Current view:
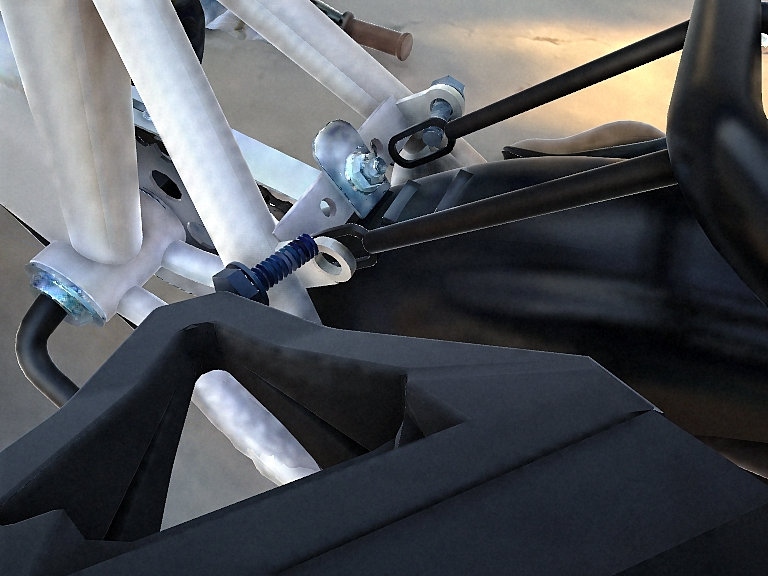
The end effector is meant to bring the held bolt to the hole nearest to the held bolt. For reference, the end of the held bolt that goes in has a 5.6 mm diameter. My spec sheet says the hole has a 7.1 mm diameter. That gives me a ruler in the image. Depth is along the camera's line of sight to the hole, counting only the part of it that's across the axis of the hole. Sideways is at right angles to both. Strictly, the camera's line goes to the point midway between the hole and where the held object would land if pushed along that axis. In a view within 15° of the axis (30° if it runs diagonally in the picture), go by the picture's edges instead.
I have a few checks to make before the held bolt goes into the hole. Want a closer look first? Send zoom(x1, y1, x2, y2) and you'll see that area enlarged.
zoom(140, 150, 350, 360)
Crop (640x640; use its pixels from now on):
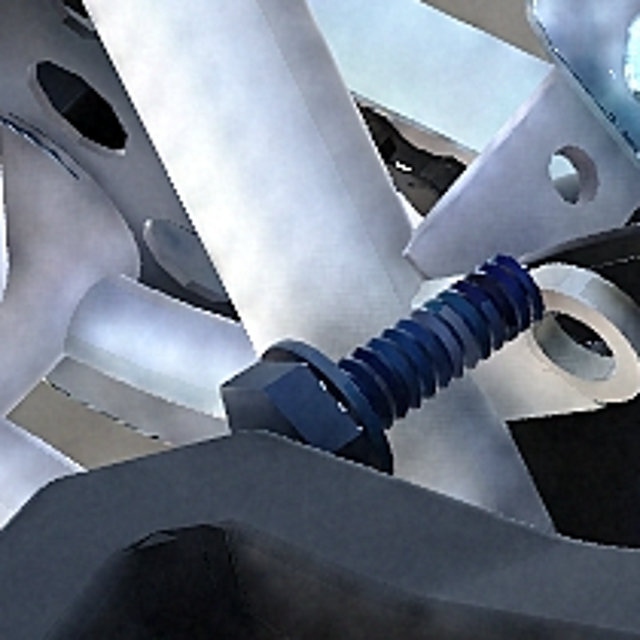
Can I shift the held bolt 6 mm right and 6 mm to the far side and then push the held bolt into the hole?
No. Swing the held bolt's tail end 14° right, pivoting on its leading end. Then make that move, and slide it straight in.
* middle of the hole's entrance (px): (573, 347)
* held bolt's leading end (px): (515, 289)
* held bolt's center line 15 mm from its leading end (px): (356, 400)
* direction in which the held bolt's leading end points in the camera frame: [0.63, -0.53, 0.57]
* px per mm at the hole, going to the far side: 7.2
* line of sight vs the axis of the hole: 57°
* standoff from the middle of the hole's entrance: 3 mm
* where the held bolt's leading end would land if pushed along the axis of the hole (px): (534, 265)
